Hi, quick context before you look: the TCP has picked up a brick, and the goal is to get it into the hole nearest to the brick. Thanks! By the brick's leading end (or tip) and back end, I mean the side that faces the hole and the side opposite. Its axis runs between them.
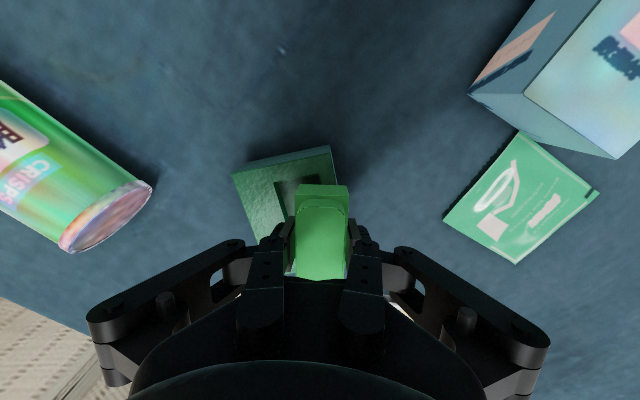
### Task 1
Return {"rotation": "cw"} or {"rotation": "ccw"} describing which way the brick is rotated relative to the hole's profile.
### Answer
{"rotation": "cw"}

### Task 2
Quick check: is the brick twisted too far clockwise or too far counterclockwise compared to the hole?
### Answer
clockwise

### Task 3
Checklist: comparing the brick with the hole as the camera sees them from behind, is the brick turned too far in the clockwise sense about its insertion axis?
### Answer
Yes

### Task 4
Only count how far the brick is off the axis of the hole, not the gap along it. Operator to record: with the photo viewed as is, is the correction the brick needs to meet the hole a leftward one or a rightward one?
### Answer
Leftward

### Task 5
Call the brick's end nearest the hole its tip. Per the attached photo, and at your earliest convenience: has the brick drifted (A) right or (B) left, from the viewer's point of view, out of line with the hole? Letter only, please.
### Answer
A

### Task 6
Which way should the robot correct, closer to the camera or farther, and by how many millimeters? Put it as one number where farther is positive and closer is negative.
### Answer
+2.9 mm

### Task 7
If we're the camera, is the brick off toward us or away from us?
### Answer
toward us

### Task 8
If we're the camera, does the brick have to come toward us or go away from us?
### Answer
away from us

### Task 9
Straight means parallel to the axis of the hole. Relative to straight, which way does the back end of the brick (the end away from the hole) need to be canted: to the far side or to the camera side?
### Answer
Far side

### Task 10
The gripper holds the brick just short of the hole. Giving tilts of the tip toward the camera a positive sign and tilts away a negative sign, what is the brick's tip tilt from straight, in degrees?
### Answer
-3.7°

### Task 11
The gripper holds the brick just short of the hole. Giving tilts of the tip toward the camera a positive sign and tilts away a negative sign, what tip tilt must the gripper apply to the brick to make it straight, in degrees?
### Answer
+3.7°
